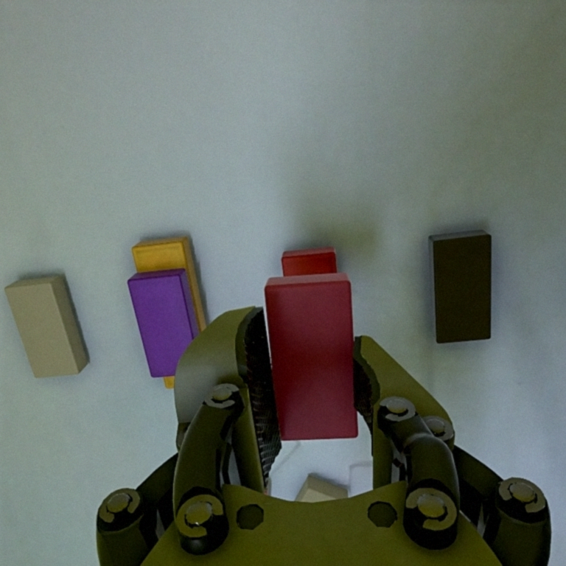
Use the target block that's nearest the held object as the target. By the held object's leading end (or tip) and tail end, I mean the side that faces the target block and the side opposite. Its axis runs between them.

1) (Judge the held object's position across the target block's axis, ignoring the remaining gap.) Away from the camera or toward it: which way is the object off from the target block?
toward

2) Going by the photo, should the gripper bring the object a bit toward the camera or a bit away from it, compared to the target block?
A bit away from the camera, 16.7 mm.

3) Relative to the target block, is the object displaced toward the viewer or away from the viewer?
Toward the viewer

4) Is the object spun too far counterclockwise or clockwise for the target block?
Clockwise

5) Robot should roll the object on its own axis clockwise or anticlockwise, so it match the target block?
anticlockwise

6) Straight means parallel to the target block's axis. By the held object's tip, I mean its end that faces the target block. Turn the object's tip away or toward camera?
toward

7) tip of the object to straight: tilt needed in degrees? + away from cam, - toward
-5°

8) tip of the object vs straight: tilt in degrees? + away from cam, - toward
+5°
